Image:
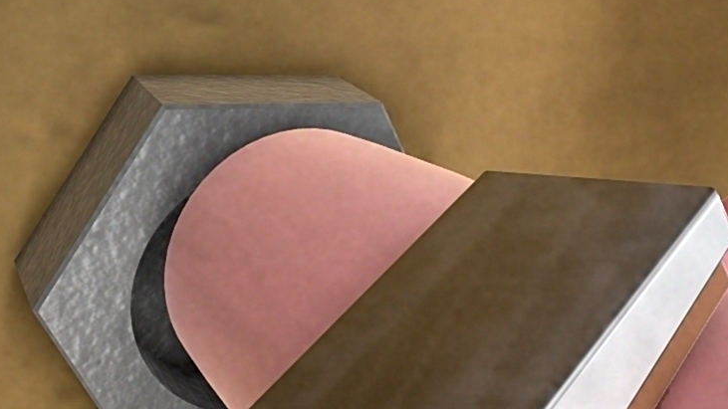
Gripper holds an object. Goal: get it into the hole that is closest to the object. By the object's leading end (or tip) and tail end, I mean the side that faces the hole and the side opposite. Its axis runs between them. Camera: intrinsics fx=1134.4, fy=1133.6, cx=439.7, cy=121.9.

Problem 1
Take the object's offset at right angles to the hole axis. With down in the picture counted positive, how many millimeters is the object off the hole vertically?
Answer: -8 mm
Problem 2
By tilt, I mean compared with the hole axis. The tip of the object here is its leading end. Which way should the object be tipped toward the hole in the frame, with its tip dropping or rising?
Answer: rising
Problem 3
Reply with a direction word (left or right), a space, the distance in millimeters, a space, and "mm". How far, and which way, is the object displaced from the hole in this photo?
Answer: right 1 mm
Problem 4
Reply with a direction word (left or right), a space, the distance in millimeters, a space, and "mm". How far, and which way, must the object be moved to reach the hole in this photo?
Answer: left 1 mm
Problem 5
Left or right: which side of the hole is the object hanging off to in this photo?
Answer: right
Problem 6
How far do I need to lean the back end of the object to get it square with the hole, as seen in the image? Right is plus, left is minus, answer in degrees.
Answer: -3.7°
